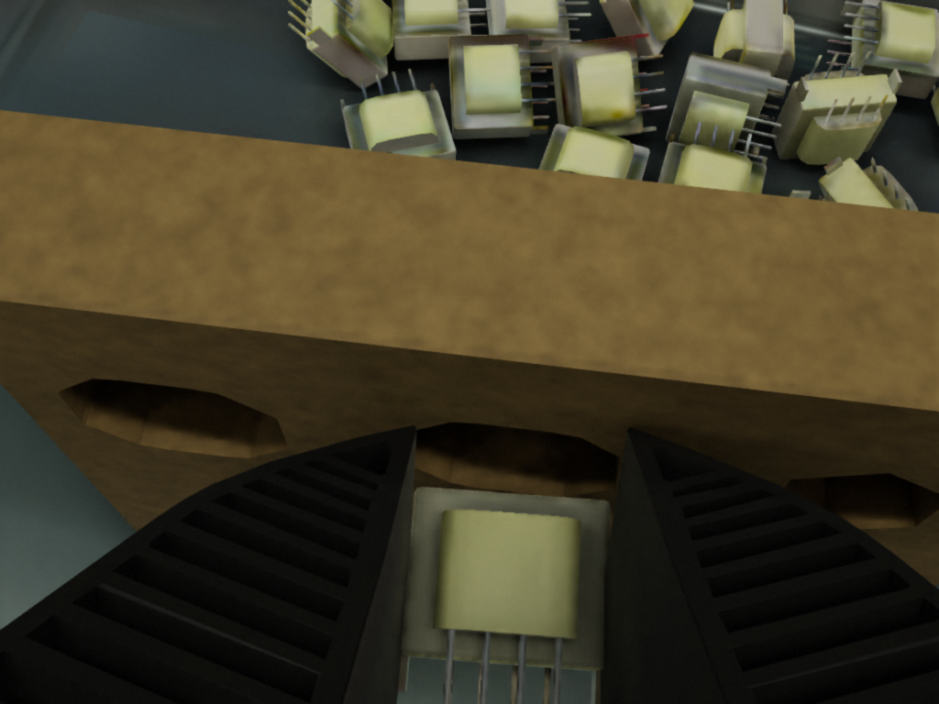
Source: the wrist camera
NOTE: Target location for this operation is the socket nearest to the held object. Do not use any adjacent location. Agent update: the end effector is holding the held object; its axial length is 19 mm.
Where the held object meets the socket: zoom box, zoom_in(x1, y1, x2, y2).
zoom_in(300, 284, 720, 704)
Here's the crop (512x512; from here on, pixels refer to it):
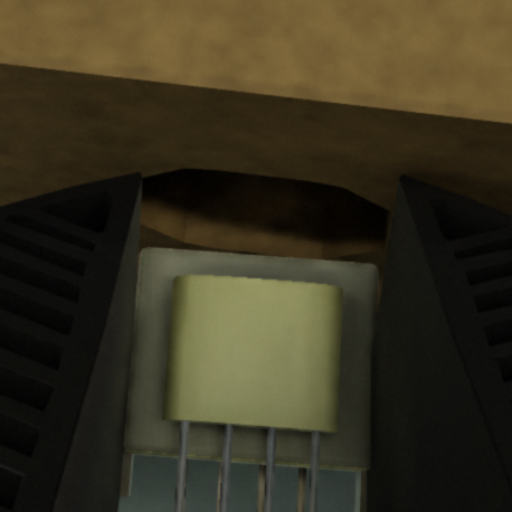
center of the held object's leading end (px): (257, 261)
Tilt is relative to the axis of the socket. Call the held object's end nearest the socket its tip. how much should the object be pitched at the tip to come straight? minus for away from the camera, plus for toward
-9°
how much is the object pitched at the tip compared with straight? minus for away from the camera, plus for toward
+9°
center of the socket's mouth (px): (257, 217)
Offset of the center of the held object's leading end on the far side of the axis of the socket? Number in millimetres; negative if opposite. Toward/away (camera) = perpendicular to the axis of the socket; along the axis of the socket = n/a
0.2
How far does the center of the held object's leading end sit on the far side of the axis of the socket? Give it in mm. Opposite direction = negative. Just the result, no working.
0.2
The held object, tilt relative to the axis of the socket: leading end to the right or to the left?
left
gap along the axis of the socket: 3.5 mm
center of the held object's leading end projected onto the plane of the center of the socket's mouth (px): (262, 218)
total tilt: 10°
